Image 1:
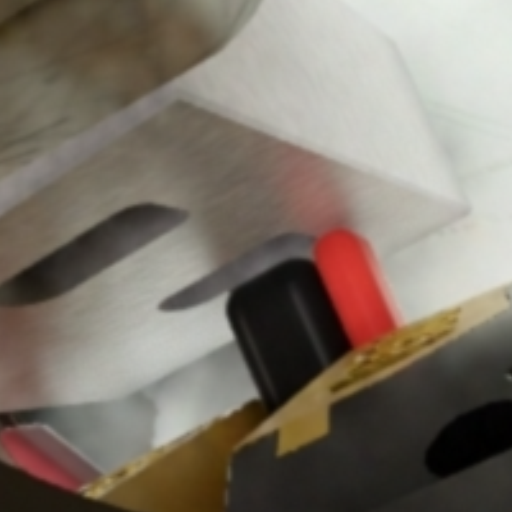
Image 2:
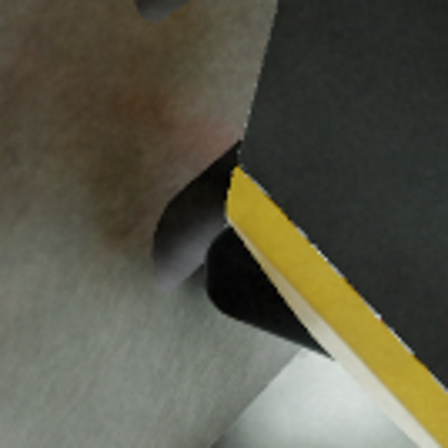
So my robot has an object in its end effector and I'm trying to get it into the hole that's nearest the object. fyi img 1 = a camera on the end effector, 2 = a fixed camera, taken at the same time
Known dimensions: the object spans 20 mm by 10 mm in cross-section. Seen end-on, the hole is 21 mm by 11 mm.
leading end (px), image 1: (289, 259)
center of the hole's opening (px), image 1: (234, 274)
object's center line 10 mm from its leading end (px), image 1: (321, 331)
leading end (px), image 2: (244, 230)
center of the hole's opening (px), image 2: (214, 207)
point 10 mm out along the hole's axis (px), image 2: (301, 244)
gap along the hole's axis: 0 mm
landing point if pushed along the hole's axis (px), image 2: (243, 229)
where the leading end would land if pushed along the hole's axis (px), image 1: (289, 258)

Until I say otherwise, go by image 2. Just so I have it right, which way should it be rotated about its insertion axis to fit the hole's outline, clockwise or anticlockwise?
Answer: Anticlockwise

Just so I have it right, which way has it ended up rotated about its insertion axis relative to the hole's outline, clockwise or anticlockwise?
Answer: Clockwise

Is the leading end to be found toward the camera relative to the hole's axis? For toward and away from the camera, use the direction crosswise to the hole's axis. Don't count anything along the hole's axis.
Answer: no

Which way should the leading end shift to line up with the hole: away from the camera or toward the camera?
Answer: toward

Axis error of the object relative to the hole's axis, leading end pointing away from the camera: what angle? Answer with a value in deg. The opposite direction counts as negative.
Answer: 0
